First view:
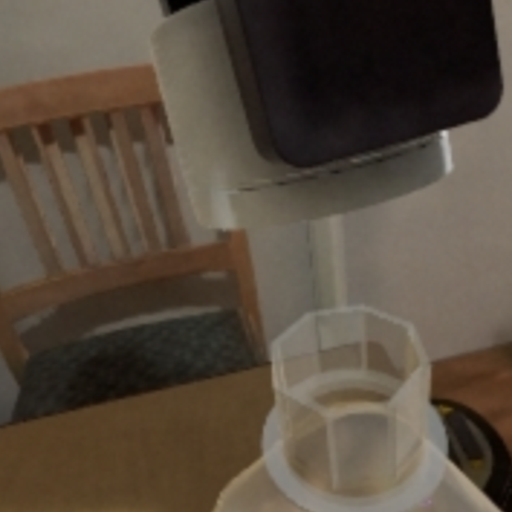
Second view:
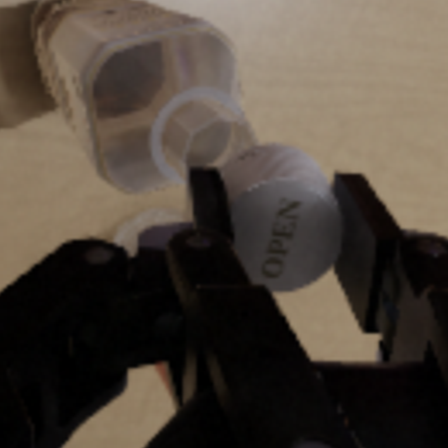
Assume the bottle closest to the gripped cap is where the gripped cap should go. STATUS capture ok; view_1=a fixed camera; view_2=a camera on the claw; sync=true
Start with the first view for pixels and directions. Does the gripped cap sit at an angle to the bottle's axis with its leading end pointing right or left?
Right

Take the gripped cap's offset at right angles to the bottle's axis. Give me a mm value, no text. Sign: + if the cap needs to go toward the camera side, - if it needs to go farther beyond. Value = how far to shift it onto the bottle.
-2

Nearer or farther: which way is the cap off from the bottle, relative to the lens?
Nearer

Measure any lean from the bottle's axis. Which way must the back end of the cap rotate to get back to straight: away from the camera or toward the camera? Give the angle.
Toward the camera, 14.8°

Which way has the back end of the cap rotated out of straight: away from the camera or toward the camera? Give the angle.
Away from the camera, 14.8°
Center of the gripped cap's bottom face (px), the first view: [321, 190]
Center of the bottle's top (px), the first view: [347, 354]
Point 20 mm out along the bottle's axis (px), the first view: [340, 245]
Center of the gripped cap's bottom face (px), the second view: [268, 200]
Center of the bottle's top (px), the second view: [222, 156]
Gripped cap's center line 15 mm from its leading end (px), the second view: [277, 226]
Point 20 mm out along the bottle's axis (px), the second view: [249, 179]
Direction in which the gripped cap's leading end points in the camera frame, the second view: [0.00, -0.35, 0.94]
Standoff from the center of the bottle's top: 29 mm
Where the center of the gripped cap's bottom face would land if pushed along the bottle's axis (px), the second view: [225, 164]
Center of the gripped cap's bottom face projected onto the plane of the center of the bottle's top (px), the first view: [336, 365]

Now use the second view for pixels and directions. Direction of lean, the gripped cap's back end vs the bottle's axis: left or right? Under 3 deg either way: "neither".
Left

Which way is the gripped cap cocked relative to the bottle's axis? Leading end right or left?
Right
